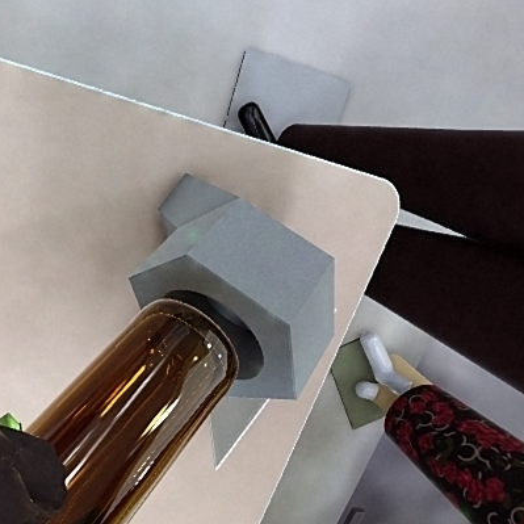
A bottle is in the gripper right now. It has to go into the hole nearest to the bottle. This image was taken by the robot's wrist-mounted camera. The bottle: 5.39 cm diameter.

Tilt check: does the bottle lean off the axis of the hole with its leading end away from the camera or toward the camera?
toward
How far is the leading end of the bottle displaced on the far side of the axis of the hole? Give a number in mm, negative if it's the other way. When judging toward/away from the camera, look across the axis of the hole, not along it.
4.0
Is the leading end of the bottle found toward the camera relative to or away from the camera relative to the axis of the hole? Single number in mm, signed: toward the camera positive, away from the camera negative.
-4.0
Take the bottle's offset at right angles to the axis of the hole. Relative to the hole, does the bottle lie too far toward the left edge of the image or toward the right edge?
It lies too far toward the left edge.
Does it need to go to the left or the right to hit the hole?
right
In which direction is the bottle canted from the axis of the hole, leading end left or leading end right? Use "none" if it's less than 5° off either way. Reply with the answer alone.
none
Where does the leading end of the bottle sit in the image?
(194, 337)
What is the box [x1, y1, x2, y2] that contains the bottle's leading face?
[153, 297, 239, 374]
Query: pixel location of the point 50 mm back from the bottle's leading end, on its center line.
(125, 418)
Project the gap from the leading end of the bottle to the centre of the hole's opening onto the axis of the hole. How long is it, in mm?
2.4 mm
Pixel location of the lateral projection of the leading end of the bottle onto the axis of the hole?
(205, 340)
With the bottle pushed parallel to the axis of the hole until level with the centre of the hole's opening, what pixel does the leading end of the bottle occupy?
(197, 334)
